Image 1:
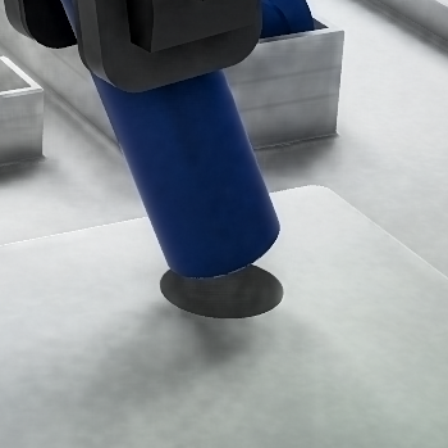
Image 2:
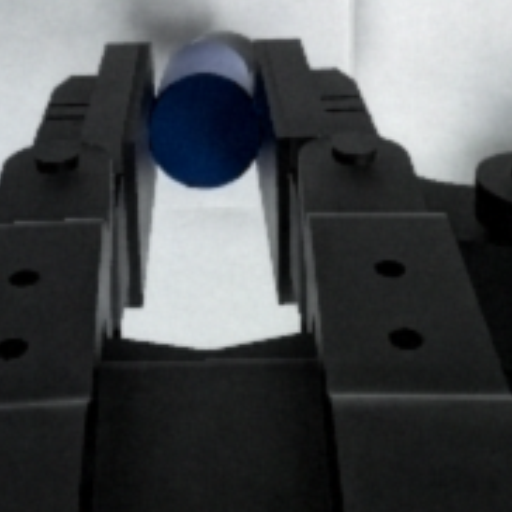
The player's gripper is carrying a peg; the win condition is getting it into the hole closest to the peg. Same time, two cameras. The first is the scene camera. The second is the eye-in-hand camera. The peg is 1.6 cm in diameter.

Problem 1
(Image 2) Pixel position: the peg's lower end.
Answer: [206, 83]

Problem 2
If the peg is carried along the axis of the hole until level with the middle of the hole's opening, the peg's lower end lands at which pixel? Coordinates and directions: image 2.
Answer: [210, 63]

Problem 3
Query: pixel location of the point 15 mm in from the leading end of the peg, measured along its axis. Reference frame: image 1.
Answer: [188, 152]

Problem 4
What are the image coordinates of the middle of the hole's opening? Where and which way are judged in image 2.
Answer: [224, 71]

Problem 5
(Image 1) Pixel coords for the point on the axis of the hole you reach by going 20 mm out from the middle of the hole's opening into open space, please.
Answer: [230, 154]

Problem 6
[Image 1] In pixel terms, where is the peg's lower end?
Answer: [223, 244]

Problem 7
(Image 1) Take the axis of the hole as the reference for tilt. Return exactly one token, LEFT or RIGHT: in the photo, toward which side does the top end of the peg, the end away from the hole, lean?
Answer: LEFT

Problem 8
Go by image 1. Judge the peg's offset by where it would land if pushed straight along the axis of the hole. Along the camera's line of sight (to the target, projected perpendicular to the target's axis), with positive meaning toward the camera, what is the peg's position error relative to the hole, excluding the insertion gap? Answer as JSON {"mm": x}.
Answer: {"mm": 3}

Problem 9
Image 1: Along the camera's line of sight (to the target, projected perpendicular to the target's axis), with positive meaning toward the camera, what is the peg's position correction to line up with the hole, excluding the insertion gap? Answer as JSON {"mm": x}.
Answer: {"mm": -3}

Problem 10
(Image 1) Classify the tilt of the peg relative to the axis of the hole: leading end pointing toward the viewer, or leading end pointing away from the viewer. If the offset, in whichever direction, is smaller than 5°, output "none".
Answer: away

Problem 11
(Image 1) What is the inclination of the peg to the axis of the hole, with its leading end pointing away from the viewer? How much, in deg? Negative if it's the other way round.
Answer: 6

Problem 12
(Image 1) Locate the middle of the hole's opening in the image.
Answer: [221, 287]

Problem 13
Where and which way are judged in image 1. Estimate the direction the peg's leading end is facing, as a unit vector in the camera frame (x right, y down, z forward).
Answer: [0.35, 0.83, 0.43]

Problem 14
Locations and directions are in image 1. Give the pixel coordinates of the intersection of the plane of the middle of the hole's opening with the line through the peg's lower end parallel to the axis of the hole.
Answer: [220, 297]

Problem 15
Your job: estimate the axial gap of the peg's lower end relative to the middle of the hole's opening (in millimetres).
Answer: 8
